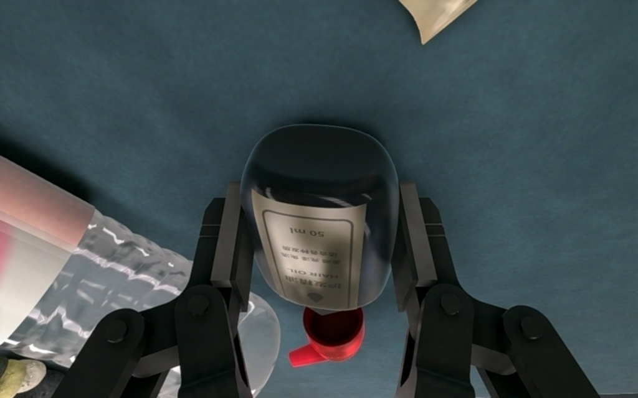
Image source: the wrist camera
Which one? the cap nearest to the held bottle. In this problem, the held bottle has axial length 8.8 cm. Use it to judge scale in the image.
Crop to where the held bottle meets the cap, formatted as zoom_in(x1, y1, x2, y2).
zoom_in(190, 118, 470, 398)
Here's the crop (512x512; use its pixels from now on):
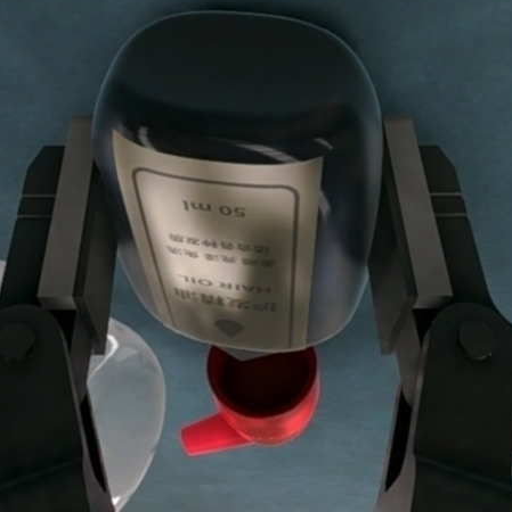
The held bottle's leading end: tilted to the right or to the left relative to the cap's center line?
Left
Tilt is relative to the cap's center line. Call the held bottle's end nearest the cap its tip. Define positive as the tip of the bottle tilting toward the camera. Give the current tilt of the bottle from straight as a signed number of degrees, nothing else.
-5
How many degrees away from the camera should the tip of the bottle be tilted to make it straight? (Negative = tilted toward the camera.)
-5°
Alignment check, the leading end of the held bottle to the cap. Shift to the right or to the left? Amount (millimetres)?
0.0 mm
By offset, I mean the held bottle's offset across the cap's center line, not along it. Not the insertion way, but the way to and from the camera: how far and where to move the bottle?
1.6 mm closer to the camera
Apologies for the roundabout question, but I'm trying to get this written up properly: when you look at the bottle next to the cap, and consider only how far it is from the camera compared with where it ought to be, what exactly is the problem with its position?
It's too far from the camera
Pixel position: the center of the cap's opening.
(261, 362)
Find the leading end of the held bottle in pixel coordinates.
(249, 310)
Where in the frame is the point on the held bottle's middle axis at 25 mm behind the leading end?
(246, 264)
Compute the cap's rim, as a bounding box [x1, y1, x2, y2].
[213, 318, 309, 410]
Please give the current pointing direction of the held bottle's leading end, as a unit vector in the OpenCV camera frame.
[0.05, 0.60, 0.80]
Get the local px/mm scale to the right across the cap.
3.6
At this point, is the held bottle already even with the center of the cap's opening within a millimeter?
No
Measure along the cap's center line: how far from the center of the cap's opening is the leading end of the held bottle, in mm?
27.5 mm
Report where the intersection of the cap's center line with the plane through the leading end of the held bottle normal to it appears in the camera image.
(251, 316)
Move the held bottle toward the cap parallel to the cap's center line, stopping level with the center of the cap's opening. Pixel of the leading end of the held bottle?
(260, 357)
